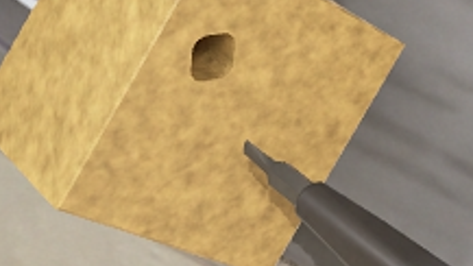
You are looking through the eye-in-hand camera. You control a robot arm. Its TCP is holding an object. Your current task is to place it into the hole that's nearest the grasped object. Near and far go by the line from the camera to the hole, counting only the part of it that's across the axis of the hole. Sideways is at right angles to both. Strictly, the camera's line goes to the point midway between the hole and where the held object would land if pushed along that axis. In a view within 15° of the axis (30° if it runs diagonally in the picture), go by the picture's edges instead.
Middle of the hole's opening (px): [212, 57]
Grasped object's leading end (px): [244, 146]
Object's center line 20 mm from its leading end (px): [334, 218]
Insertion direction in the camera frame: [-0.57, -0.38, 0.73]
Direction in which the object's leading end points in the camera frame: [-0.67, -0.47, 0.58]
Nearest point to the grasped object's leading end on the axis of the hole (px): [306, 126]
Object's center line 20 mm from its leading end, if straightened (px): [321, 208]
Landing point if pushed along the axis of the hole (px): [154, 72]

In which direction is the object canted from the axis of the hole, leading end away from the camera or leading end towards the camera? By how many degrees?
12 degrees towards

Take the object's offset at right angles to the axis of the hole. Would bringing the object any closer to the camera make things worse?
Yes
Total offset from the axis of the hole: 11.3 mm
